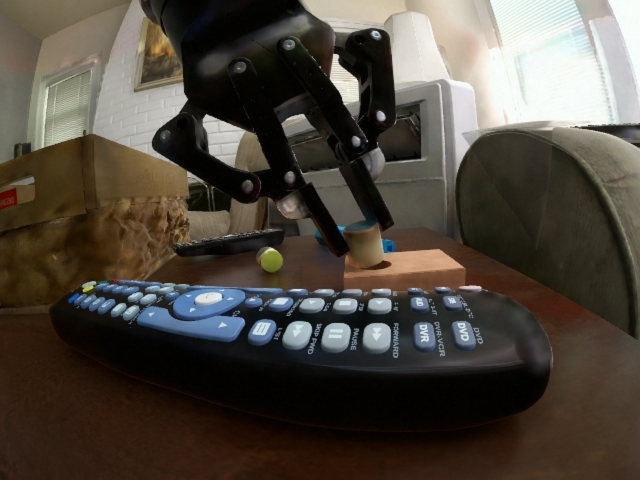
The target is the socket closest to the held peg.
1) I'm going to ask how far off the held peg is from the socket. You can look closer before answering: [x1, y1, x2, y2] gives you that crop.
[320, 210, 420, 310]
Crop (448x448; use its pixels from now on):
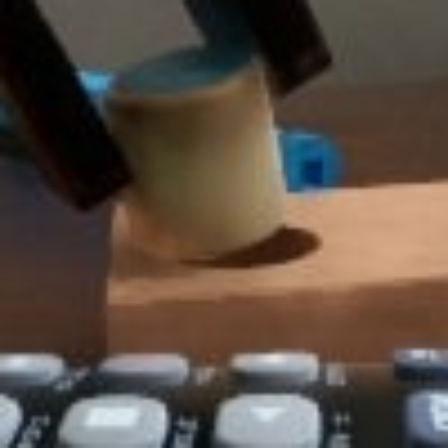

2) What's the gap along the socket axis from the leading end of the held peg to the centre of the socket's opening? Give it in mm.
2.7 mm

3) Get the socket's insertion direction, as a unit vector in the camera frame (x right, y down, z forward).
[0.09, 0.98, 0.17]

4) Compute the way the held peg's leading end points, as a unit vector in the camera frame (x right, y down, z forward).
[0.25, 0.92, 0.29]

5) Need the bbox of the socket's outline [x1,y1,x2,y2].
[158, 224, 321, 269]

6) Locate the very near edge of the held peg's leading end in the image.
(214, 260)

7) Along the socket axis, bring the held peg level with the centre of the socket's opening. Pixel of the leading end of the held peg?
(212, 248)

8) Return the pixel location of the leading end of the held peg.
(211, 226)

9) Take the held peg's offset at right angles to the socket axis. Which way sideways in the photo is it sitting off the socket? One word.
left

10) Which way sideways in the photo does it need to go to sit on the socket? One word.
right

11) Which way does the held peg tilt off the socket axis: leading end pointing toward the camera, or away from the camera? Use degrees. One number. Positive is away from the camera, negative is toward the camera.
9

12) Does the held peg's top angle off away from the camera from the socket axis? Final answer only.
no

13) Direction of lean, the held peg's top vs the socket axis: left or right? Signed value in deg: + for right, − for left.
-8

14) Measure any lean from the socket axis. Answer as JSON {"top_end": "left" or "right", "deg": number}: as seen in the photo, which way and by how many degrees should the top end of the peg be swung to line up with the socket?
{"top_end": "right", "deg": 8}

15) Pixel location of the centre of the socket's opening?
(239, 245)
